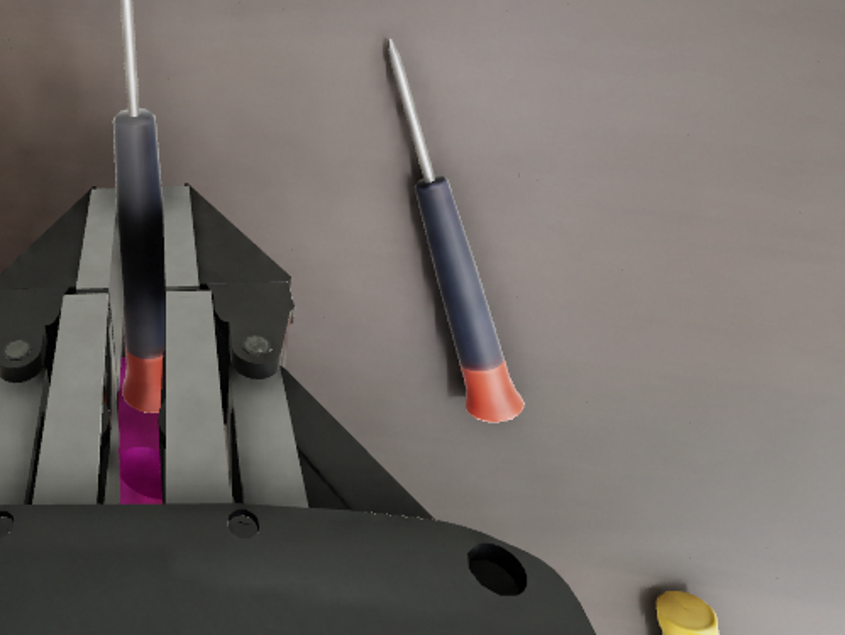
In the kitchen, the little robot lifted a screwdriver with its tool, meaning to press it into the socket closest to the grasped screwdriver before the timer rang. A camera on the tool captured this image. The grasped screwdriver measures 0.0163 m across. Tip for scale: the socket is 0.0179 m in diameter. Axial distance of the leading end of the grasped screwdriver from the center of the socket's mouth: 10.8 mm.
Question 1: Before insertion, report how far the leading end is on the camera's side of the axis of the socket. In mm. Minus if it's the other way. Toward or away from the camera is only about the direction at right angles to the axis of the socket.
-17
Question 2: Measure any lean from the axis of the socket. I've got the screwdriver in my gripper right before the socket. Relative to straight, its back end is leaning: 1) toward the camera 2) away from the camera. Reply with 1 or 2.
1
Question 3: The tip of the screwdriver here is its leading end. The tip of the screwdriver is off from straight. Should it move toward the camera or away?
toward
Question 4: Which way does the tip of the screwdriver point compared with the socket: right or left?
Right
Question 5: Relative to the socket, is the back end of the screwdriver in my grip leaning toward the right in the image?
No
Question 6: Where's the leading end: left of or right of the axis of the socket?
left
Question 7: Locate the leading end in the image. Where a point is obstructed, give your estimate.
(152, 391)
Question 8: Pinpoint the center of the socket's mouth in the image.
(151, 472)
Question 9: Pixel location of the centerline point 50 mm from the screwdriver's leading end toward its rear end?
(142, 235)
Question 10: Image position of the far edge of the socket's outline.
(157, 450)
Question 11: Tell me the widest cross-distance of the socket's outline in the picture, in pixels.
73 px
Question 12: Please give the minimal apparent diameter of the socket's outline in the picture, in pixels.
47 px
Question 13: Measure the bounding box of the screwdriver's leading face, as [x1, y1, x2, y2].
[122, 370, 182, 414]
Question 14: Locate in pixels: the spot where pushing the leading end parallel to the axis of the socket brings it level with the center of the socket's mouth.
(141, 424)
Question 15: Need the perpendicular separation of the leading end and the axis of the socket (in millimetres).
18 mm
